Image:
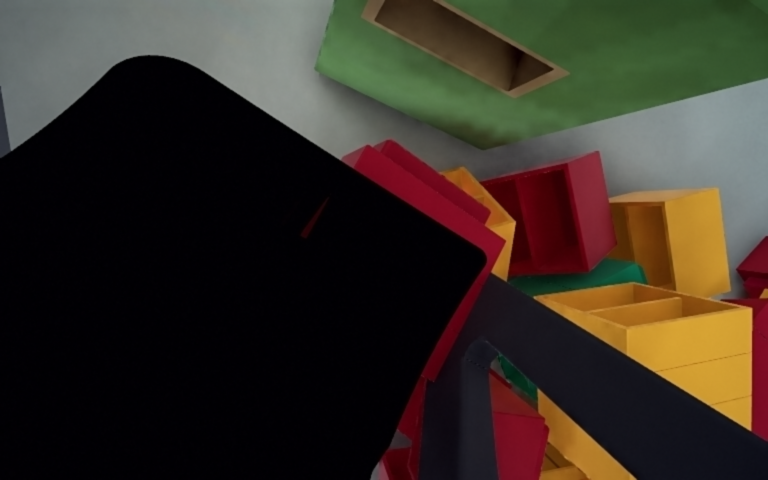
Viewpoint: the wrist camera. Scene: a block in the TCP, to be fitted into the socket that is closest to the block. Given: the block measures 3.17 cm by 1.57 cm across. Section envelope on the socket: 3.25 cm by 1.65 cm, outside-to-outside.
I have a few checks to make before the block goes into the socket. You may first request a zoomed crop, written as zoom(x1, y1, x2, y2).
zoom(260, 0, 680, 420)
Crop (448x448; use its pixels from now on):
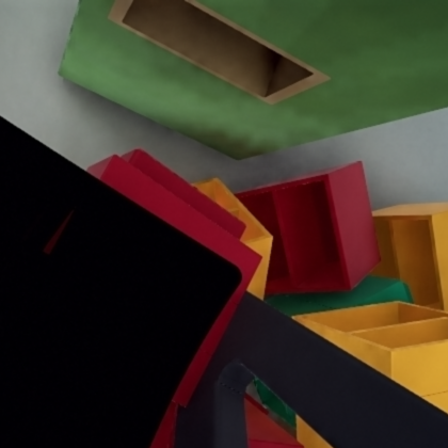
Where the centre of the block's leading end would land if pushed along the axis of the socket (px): (236, 56)
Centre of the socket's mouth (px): (213, 46)
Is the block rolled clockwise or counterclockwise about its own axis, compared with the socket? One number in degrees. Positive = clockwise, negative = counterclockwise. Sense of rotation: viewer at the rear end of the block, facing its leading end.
5
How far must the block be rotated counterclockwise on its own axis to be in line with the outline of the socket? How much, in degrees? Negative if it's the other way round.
5
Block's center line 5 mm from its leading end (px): (172, 213)
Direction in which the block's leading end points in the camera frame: [0.48, -0.87, 0.13]
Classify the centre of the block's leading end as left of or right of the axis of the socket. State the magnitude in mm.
Right, 4.5 mm
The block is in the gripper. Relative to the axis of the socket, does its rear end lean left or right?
Left
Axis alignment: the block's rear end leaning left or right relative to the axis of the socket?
Left
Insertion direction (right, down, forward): [0.36, -0.93, 0.01]
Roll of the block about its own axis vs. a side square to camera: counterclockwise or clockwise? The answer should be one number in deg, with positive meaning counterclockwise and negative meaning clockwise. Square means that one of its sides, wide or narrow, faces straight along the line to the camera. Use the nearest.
-21
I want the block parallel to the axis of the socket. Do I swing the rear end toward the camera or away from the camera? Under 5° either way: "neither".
Away
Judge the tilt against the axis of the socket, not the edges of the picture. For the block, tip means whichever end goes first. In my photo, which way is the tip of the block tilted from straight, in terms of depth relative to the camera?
Away from the camera
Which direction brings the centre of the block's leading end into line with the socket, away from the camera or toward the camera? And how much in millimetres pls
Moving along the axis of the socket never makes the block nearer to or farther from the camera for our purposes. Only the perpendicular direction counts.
Toward, 0.3 mm
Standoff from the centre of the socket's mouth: 25.8 mm
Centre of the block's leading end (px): (185, 189)
